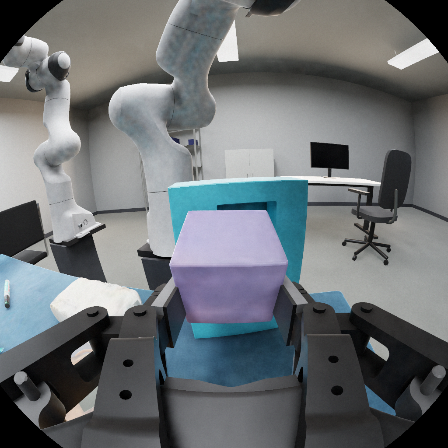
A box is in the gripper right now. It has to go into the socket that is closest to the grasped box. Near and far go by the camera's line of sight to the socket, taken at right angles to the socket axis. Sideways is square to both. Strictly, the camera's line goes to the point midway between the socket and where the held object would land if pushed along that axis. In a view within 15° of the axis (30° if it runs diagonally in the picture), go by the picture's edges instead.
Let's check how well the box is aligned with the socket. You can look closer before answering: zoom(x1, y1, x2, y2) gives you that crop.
zoom(160, 160, 340, 340)
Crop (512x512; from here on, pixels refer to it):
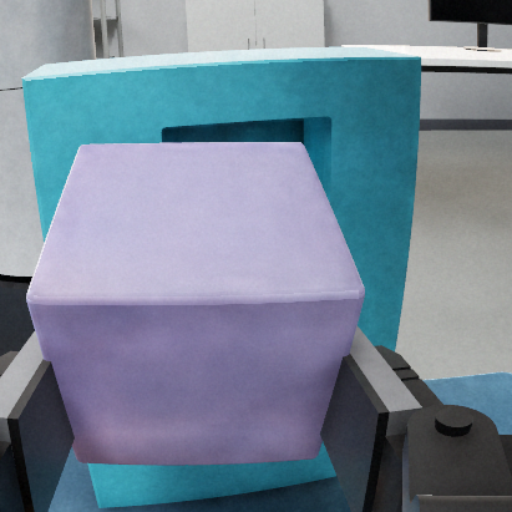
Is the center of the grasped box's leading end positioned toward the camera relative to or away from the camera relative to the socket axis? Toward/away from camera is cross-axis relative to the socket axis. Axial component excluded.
toward
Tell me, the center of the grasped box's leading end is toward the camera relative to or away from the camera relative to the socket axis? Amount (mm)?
13.2 mm toward
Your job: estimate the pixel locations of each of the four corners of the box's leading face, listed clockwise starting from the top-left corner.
(78, 142), (302, 138), (284, 302), (102, 305)
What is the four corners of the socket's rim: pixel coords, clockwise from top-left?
(160, 127), (331, 116), (326, 267), (171, 285)
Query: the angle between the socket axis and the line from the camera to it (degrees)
24
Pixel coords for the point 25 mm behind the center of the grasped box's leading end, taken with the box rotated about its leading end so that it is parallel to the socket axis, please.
(207, 278)
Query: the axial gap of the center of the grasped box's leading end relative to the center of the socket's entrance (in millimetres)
29.9
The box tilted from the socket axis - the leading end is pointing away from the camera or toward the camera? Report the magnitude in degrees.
10° toward
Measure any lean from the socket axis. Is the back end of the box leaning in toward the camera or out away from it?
away
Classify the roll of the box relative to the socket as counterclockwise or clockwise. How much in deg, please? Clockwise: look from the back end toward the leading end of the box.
1° clockwise
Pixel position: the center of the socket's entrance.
(251, 203)
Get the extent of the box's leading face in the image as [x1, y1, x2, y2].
[78, 138, 302, 305]
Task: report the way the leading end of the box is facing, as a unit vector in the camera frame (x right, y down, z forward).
[0.00, -0.52, 0.86]
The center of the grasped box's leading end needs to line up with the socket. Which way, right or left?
right
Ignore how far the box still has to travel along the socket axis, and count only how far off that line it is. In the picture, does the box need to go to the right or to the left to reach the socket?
It needs to go to the right.
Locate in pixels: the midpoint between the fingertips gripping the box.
(196, 383)
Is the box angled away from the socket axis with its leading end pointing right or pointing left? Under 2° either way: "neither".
right
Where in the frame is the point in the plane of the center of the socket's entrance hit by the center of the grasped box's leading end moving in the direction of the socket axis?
(180, 193)
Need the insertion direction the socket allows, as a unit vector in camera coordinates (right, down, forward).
[-0.10, -0.30, 0.95]
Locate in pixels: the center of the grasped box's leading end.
(192, 231)
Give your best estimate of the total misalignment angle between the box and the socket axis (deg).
15
